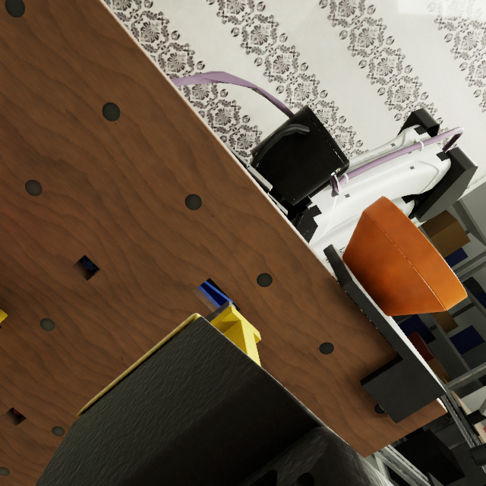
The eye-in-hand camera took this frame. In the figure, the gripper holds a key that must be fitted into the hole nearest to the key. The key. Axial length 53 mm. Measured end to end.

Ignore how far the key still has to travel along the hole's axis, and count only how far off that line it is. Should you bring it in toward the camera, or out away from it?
Out away from it
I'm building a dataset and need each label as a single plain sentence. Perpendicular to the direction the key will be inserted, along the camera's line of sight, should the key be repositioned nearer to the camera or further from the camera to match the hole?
It should be repositioned further from the camera.
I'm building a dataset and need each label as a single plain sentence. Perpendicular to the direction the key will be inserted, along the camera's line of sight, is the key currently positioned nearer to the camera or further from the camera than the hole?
It is positioned nearer to the camera.
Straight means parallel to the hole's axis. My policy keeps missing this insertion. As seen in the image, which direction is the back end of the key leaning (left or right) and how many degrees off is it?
Right, 7 degrees
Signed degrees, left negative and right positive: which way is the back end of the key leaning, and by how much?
+7°
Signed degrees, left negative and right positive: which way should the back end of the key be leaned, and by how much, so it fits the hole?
-7°
